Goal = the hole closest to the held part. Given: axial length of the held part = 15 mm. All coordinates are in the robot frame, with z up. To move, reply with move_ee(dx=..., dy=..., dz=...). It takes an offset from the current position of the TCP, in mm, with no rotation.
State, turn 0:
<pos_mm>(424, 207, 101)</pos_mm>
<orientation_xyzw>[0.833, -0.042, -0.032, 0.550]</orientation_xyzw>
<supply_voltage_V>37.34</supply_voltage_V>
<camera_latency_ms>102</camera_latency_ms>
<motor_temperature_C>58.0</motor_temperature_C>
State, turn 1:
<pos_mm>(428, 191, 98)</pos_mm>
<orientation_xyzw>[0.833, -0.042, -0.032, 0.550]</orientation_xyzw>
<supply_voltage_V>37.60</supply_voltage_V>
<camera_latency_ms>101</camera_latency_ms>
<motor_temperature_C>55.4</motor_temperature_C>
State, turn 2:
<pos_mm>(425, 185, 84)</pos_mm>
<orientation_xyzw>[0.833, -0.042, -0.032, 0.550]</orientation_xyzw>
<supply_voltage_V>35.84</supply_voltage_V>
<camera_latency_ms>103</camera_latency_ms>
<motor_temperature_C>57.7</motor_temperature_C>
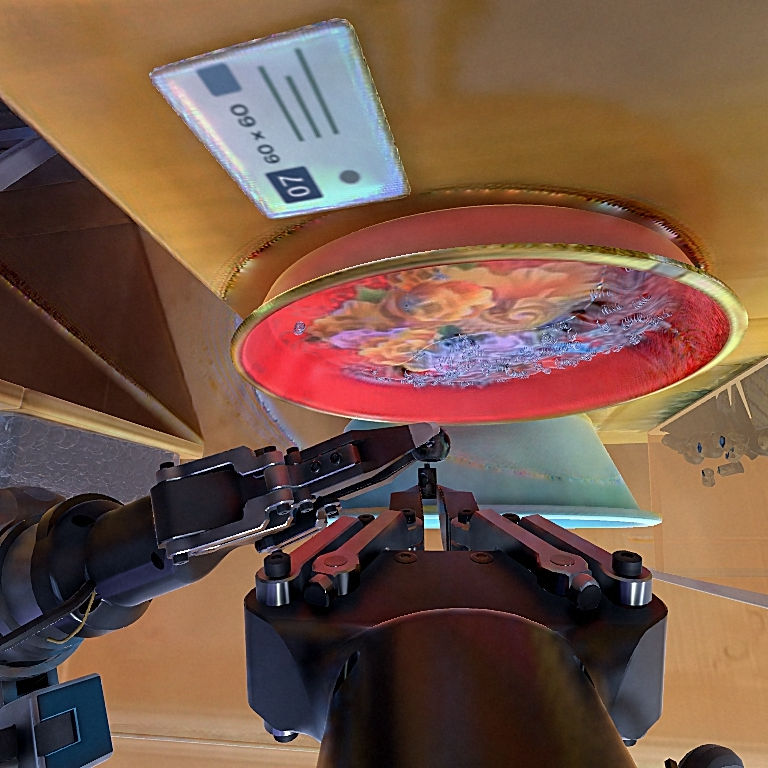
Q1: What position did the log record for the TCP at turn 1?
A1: (428, 191, 98)

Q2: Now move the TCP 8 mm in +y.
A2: move_ee(dx=0, dy=8, dz=0)
